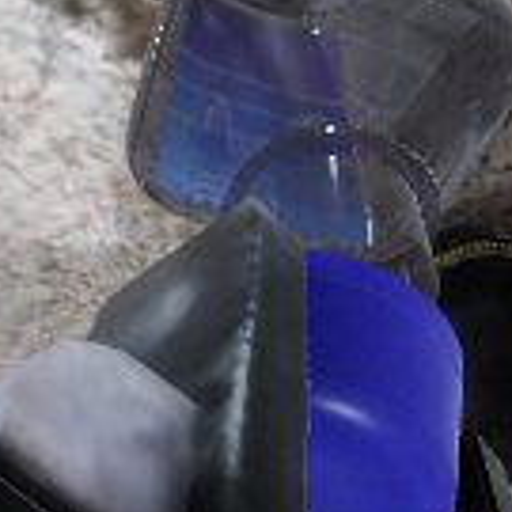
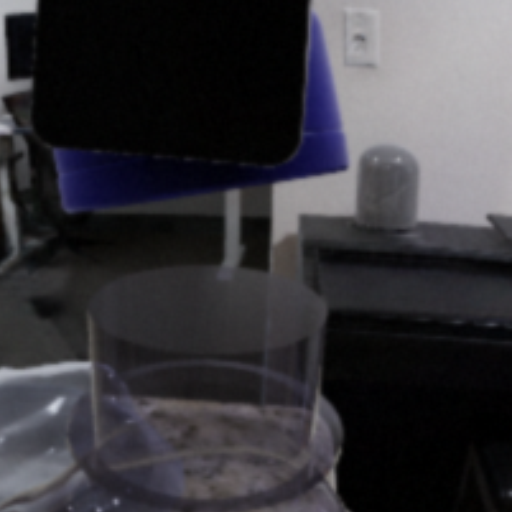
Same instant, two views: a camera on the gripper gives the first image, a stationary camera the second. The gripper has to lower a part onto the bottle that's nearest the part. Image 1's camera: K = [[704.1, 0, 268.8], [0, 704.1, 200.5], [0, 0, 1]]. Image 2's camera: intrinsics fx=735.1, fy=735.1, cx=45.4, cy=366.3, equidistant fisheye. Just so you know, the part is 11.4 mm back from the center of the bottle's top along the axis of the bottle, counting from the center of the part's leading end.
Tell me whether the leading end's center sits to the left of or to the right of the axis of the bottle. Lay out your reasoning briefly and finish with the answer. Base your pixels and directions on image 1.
Leading end at (321, 351), bottle at (338, 296)
Gap along the axis ≈ 11.4 mm
Pushed straight on, it lands at (315, 280)
Its miss has a component of 21.8 px to the left
Scale that way ≈ 7.94 px/mm
Offset = 21.8 / 7.94 = 2.7 mm
=> left

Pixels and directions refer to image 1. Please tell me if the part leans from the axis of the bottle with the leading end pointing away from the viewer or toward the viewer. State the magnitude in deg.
away, 2°

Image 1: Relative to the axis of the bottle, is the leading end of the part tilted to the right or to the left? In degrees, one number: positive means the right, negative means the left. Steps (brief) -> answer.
Leading end at (321, 351)
10 mm back along its center line: (303, 426)
If it were straight, that would be at (327, 429)
The difference has a component of 23.6 px to the left
At about 9.88 px/mm, that's 23.6 / 9.88 = 2.4 mm
Its rear end leans asin(2.4 / 10) = 14° that way, so its leading end points to the right
=> 14

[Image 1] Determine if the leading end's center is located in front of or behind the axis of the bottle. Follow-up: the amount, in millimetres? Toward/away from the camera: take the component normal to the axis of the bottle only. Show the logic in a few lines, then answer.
Image 1: leading end at (321, 351), bottle at (338, 296)
Image 2: leading end at (207, 188), bottle at (207, 303)
Let g be the gap along the axis, d the offset away from image 1's camera, and s the offset to the right in image 1
s ≈ -2.7 mm
In image 1 it looks 5.9 mm out along the axis: 0.72 g + 0.69 d + 0.01 s = 5.9
In image 2 it looks 12.2 mm out along the axis: 0.93 g - 0.28 d - 0.23 s = 12.2
Solving: g = 11.4 mm, d = -3.3 mm
=> in front, 3.3 mm

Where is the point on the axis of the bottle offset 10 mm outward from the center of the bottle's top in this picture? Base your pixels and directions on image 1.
(346, 358)

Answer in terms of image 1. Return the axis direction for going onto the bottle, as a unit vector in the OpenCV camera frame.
[-0.01, -0.62, 0.78]

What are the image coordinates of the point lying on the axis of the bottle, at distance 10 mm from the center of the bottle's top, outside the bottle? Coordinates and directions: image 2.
(208, 210)

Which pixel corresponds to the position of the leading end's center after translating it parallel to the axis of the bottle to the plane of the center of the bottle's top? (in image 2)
(207, 289)

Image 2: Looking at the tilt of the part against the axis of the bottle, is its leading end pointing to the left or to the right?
right

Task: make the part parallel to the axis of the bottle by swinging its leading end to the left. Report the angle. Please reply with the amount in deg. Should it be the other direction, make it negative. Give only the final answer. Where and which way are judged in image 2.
9
